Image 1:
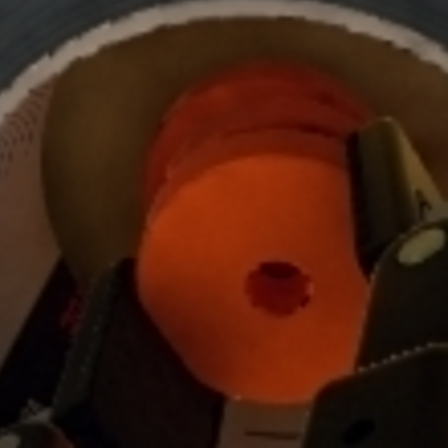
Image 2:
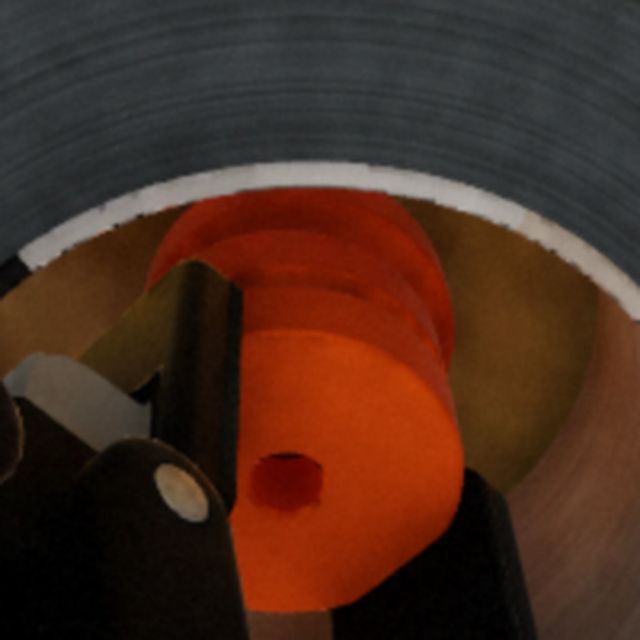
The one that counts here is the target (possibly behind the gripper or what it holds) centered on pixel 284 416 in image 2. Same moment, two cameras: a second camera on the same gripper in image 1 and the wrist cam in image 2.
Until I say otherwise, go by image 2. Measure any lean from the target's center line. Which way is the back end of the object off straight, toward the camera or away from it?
Away from the camera, by 3°.

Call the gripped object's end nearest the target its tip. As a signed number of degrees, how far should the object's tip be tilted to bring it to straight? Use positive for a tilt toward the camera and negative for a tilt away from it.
-3°

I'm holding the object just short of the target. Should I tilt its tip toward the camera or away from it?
Away from the camera.
